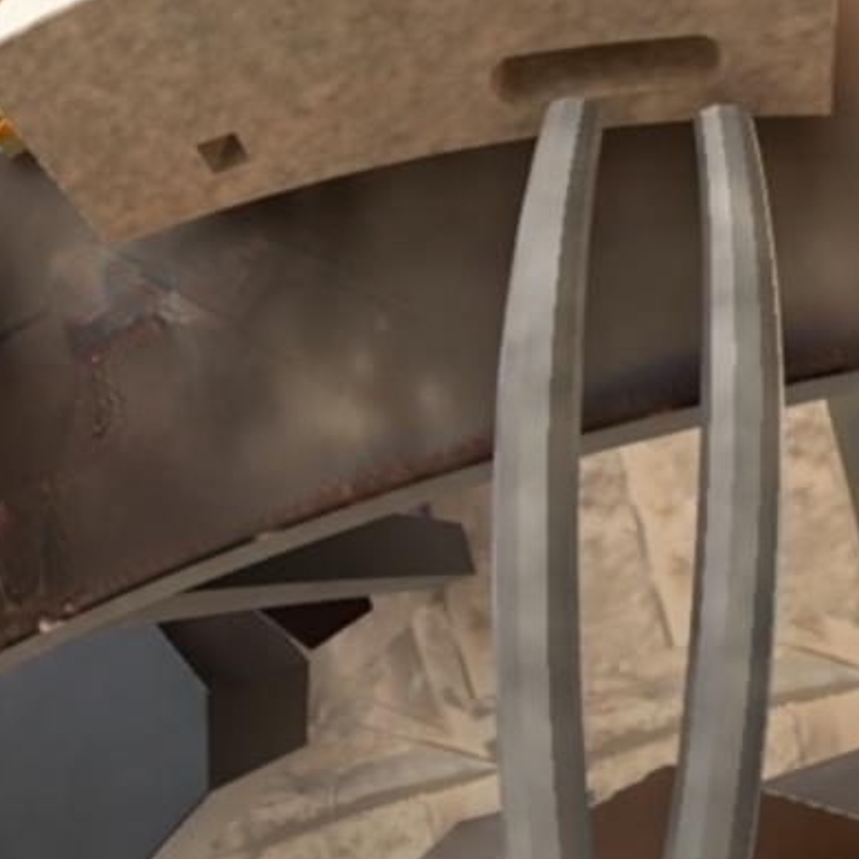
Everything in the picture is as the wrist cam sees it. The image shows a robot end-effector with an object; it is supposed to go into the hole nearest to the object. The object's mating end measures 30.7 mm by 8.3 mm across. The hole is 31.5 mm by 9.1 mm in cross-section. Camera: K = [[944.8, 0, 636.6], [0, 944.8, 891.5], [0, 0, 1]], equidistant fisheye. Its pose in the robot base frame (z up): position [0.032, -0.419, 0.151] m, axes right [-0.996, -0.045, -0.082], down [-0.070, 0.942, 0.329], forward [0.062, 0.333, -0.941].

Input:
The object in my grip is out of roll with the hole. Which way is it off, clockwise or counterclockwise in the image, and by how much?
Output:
Clockwise, by 8.1°.

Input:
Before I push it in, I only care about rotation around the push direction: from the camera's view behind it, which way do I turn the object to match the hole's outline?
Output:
Counterclockwise

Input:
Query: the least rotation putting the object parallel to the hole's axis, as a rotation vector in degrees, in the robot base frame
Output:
[14, -1, 5]

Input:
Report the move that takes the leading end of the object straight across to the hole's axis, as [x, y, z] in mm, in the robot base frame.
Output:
[4.9, 0.4, 0.4]

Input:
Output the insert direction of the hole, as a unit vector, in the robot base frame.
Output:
[0.11, -0.89, -0.45]

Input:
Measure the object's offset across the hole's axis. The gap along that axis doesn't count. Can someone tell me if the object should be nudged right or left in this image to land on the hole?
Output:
It should be nudged left.

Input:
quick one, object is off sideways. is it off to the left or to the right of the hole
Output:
to the right

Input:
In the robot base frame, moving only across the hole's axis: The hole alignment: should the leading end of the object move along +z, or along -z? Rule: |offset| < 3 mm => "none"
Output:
none

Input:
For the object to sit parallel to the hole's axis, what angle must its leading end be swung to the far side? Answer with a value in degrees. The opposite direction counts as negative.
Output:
14.6

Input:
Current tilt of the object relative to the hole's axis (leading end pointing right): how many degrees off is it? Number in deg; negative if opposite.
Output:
4.1

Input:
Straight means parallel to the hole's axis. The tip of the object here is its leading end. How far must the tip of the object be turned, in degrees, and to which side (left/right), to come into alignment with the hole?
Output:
4.1 degrees, left

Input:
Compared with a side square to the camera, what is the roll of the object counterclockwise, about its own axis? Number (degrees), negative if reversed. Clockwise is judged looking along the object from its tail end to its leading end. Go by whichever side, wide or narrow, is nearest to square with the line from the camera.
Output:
-1.5

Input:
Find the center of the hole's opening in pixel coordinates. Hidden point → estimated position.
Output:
(608, 69)

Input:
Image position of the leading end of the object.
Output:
(649, 113)

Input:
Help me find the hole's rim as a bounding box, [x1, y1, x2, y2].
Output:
[489, 34, 729, 107]

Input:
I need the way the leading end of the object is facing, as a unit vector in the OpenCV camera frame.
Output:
[0.03, -0.99, -0.13]

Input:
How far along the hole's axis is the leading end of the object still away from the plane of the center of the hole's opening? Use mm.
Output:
11.4 mm

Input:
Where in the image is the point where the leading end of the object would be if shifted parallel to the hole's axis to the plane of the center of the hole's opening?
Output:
(646, 68)

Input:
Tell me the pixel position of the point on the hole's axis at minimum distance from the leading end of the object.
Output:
(609, 114)
